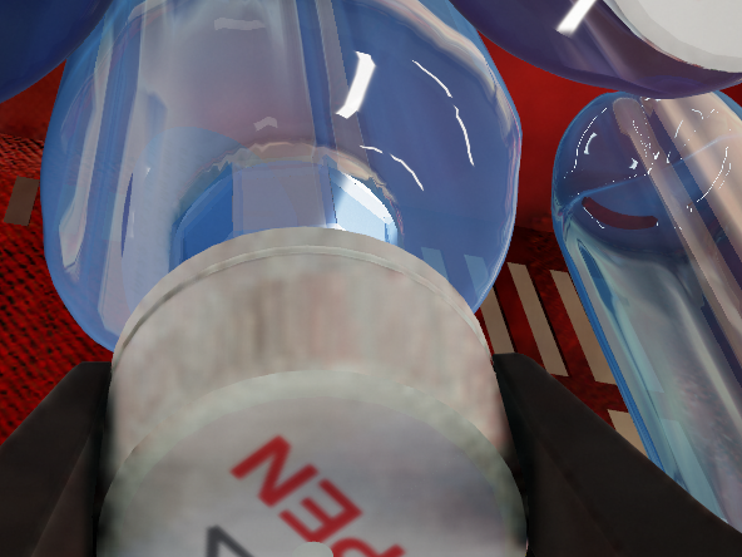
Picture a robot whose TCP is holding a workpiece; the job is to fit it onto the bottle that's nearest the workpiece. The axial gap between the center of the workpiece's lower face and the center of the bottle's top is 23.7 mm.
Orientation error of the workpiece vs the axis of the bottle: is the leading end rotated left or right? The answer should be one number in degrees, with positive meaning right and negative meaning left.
0.6
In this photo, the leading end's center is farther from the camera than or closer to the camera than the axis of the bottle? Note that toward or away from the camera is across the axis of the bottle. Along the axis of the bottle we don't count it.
Closer
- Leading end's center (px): (300, 393)
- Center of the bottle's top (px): (292, 333)
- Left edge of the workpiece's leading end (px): (109, 408)
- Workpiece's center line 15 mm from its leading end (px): (309, 514)
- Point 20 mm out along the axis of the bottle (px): (303, 458)
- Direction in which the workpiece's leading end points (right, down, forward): [-0.02, -0.38, 0.92]
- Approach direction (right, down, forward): [-0.03, -0.38, 0.92]
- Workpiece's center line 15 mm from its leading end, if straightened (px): (311, 514)
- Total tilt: 0.7 deg
